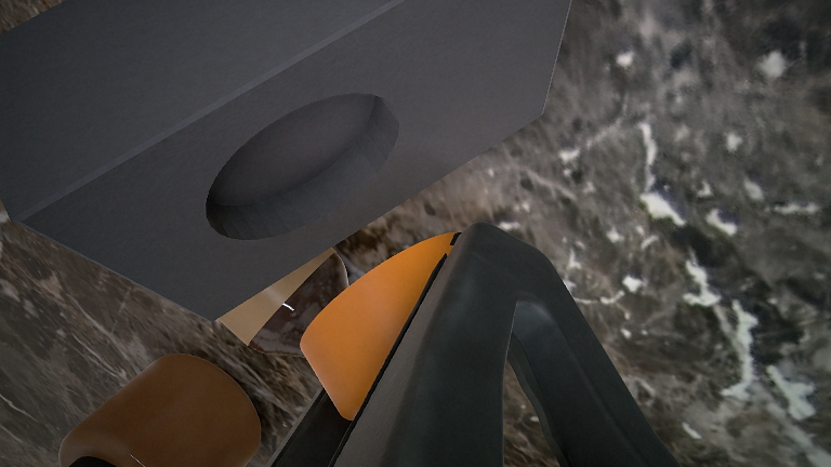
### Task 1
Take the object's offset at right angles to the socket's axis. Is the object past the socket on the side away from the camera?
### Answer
Yes
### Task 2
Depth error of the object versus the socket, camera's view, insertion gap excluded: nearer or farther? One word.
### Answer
farther
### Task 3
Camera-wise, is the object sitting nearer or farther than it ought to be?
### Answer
farther
